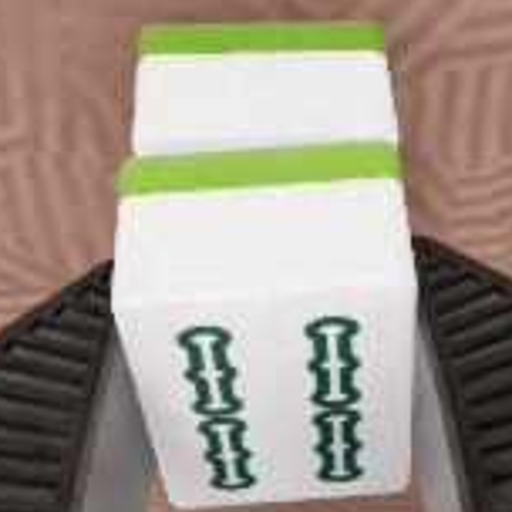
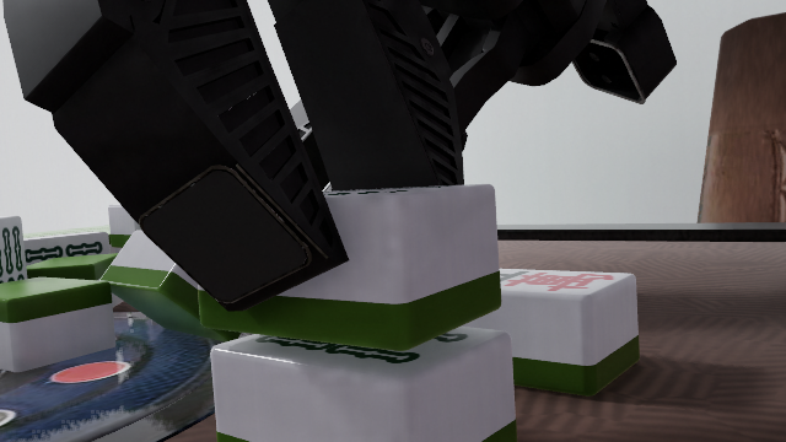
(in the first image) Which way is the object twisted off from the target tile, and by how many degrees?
Counterclockwise, 4°
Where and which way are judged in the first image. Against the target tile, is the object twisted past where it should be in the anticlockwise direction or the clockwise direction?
anticlockwise
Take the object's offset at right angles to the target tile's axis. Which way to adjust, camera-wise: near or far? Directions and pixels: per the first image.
Far.
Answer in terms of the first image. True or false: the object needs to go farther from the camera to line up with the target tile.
True
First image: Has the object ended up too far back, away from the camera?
No
